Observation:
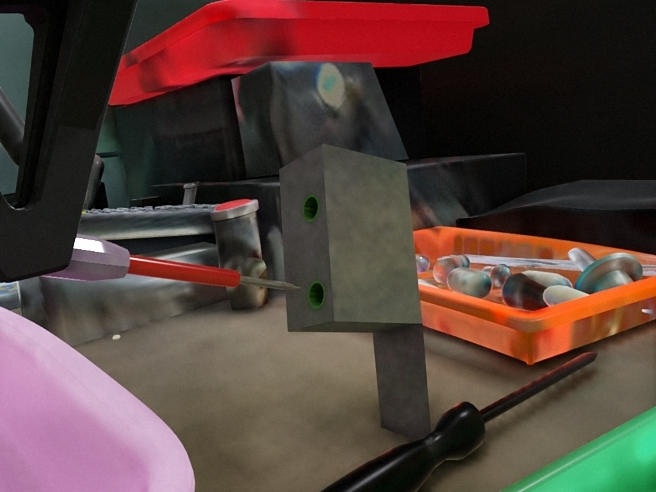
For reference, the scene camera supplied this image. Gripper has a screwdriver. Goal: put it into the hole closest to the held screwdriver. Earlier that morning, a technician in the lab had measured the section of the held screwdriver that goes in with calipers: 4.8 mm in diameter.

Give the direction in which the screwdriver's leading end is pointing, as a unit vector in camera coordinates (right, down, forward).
[0.77, 0.15, 0.62]

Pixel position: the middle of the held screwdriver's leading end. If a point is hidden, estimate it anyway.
[299, 288]

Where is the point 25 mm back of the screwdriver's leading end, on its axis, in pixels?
[226, 278]

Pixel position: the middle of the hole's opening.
[316, 294]

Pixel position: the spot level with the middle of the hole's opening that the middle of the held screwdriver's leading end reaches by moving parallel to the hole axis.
[315, 289]

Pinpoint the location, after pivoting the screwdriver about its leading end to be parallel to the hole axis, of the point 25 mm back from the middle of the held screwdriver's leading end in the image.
[225, 283]

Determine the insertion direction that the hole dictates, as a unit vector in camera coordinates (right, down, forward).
[0.79, 0.09, 0.61]

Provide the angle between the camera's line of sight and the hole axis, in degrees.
53

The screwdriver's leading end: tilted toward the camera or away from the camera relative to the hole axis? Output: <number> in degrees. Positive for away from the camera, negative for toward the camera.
1

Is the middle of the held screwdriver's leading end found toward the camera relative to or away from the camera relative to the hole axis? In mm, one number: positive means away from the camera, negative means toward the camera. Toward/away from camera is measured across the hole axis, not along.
0.6

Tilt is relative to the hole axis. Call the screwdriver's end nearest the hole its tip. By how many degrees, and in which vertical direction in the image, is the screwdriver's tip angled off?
3° down

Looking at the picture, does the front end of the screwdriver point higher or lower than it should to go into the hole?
lower
